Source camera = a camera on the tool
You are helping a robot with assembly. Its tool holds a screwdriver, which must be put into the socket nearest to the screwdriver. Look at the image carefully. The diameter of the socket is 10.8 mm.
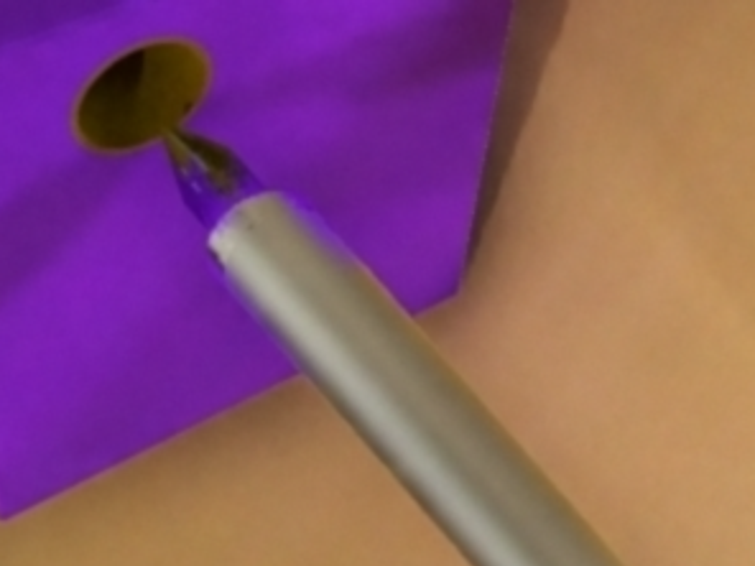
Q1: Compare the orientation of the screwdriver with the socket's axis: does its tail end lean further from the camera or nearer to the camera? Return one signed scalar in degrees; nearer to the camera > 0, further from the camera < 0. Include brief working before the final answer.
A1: If it were straight, the screwdriver would be seen about 61° from end-on
It's seen about 53° from end-on
Its tail end leans 61 - 53 = 8° nearer to the camera, so its leading end points further from the camera
Answer: 8

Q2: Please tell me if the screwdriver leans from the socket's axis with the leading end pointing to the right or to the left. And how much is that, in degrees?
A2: Right, 1 degree

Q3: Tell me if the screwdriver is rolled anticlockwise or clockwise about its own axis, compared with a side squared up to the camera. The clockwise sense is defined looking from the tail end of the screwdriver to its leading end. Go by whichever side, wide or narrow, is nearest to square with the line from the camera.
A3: Clockwise

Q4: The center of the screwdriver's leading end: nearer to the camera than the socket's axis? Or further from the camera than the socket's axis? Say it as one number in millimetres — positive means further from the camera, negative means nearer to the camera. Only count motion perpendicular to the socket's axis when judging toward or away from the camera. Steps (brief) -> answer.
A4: Leading end at (166, 128), socket at (142, 97)
Gap along the axis ≈ 1.1 mm
Pushed straight in, it lands at (156, 117)
Its miss has a component of 24.4 px further from the camera
Scale that way ≈ 7.84 px/mm
Offset = 24.4 / 7.84 = 3.1 mm
Answer: 3.1

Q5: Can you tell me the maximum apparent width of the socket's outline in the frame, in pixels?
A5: 140 px

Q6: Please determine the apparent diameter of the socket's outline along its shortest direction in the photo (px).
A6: 85 px

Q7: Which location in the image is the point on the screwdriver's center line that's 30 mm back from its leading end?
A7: (413, 413)

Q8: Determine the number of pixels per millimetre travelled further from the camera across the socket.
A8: 8.0

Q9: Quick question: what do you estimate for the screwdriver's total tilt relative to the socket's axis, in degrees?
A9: 8 degrees
